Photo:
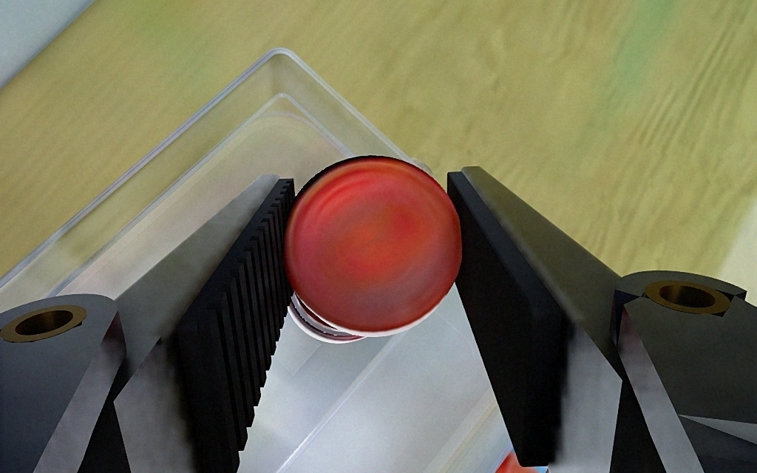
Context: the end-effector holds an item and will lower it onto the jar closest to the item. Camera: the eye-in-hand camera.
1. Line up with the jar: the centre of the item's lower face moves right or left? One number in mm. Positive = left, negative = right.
+2.5

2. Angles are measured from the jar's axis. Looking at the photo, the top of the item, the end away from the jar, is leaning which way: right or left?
left
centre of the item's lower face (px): (373,252)
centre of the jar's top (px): (347,274)
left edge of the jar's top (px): (291,272)
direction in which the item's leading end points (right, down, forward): [0.01, 0.23, 0.97]
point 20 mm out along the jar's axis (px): (356,260)
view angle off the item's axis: 12 degrees

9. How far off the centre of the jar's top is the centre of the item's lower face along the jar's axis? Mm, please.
Can't tell exactly from nearly end-on: probably 19 to 33 mm. A look from the side would settle it.
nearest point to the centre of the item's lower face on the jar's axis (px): (361,253)
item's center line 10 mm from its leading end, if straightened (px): (380,242)
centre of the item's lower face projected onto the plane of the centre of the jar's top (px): (357,273)
